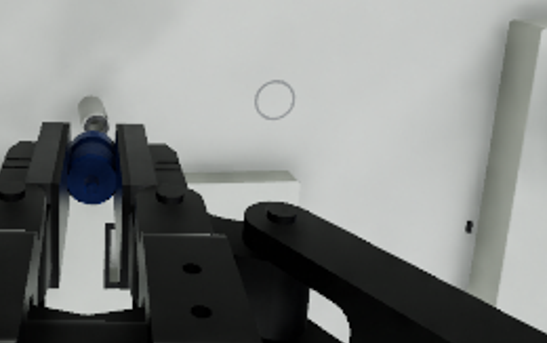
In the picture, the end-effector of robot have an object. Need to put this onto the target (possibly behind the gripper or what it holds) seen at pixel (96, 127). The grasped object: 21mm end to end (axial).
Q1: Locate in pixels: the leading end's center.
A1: [92, 153]

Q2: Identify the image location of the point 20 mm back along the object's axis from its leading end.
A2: [91, 188]

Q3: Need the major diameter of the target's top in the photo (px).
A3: 29 px

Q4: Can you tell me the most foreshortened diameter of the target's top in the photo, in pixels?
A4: 27 px

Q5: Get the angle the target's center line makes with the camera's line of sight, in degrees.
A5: 21°

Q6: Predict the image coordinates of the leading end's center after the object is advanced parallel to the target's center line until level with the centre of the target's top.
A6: [86, 127]

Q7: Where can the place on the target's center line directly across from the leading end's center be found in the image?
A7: [103, 152]

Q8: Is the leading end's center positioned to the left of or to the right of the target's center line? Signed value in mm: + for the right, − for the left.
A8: -3

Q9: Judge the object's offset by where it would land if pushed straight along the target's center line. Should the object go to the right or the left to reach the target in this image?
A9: The right

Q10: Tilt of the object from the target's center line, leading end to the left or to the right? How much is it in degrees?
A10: right, 6°

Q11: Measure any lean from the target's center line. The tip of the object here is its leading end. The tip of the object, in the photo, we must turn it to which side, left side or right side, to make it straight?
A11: left

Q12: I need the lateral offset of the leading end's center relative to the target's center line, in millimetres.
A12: 3 mm
